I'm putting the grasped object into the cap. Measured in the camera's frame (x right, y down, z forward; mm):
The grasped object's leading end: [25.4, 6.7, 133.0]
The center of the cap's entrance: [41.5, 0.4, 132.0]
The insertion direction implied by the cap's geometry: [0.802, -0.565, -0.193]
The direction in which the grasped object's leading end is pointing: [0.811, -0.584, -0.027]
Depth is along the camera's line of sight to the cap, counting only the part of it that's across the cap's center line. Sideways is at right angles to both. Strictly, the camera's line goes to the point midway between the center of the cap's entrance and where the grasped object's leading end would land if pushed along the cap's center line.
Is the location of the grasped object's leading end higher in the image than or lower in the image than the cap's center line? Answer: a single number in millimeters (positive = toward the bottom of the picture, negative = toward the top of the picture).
-4

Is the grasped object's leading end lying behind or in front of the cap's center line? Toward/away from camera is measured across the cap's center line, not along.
In front

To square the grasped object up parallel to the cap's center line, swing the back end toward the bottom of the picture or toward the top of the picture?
Up

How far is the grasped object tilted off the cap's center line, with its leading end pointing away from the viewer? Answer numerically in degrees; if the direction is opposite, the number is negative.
9
